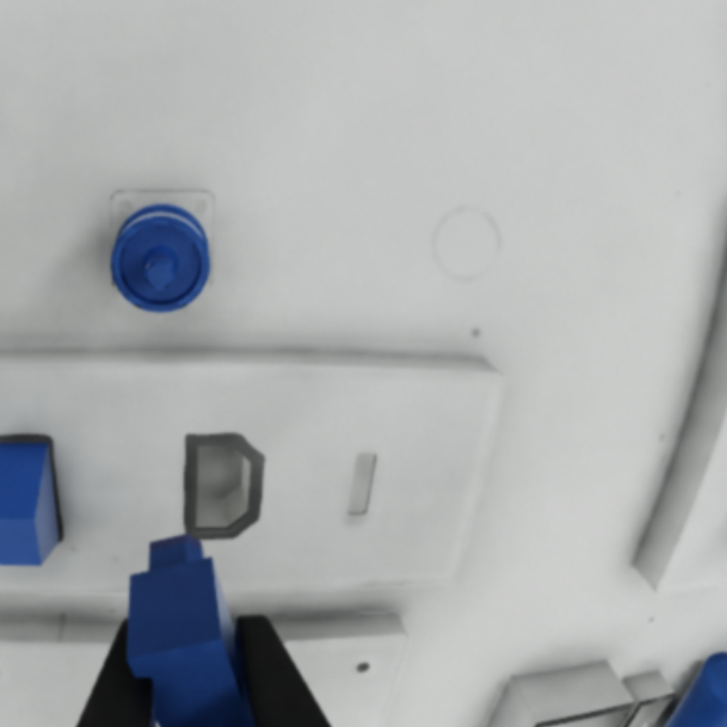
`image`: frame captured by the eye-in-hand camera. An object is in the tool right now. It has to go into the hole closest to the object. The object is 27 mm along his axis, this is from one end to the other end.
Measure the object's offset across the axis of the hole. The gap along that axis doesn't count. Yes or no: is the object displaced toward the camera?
No

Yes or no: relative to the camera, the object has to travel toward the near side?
Yes

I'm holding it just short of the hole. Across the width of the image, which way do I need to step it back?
To the right.

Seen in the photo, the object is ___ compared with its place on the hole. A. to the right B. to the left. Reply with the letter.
B
